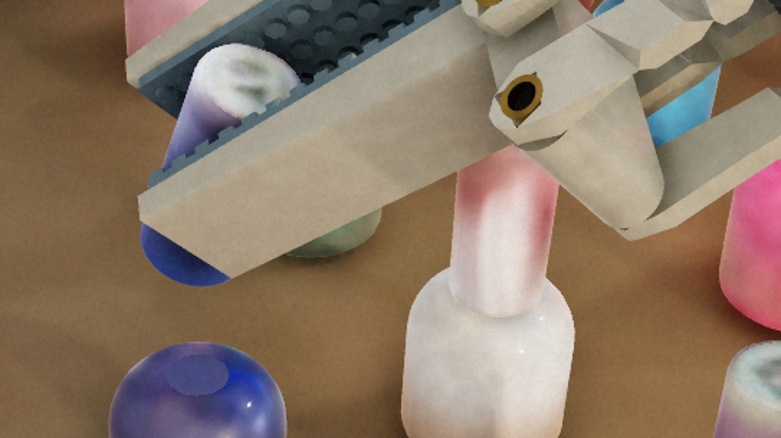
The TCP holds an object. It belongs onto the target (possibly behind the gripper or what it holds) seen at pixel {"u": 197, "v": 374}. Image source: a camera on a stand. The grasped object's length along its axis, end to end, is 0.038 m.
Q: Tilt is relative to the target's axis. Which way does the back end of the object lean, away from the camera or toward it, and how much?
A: Toward the camera, 14 degrees.
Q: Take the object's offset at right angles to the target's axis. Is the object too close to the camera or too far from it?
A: Too far
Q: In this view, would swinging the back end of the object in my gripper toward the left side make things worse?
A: No
